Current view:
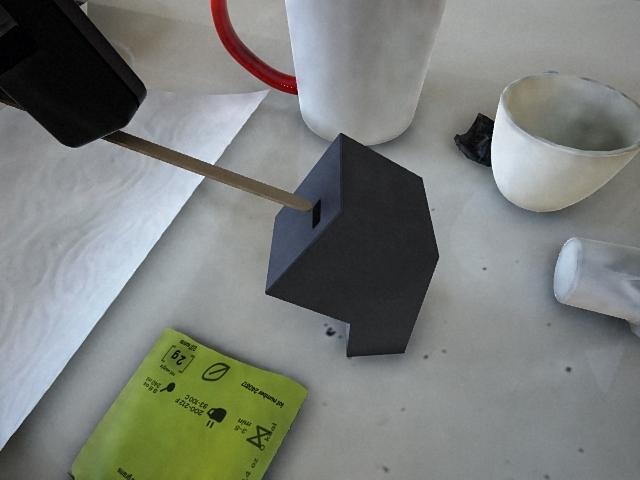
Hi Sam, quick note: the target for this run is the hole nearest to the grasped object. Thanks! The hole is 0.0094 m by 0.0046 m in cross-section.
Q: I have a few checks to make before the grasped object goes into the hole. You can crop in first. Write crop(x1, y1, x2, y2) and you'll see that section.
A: crop(210, 110, 360, 260)
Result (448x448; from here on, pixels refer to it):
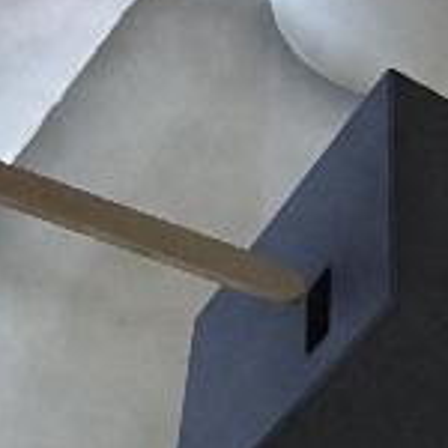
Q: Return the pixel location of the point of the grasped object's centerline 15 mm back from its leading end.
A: (154, 237)
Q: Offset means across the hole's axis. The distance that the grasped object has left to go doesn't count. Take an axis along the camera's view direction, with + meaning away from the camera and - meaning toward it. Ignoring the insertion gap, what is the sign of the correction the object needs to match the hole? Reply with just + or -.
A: -
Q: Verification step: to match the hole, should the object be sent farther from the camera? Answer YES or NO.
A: NO
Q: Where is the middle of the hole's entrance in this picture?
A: (317, 311)
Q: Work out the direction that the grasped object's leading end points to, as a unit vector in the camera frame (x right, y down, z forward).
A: [0.92, 0.32, 0.22]
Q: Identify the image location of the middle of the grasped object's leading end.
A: (301, 291)
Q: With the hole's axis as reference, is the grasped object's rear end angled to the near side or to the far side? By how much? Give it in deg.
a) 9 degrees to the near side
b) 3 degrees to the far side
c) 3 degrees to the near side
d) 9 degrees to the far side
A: d
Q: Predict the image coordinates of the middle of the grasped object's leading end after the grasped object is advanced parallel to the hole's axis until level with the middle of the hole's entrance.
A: (312, 296)
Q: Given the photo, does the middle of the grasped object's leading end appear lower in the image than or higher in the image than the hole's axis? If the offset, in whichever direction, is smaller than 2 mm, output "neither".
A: neither
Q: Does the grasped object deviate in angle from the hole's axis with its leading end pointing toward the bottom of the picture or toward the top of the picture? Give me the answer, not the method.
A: up
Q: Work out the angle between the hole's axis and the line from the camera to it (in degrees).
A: 70
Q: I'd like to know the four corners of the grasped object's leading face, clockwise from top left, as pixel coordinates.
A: (305, 271), (302, 302), (298, 311), (301, 280)
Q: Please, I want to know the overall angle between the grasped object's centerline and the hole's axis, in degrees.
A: 10
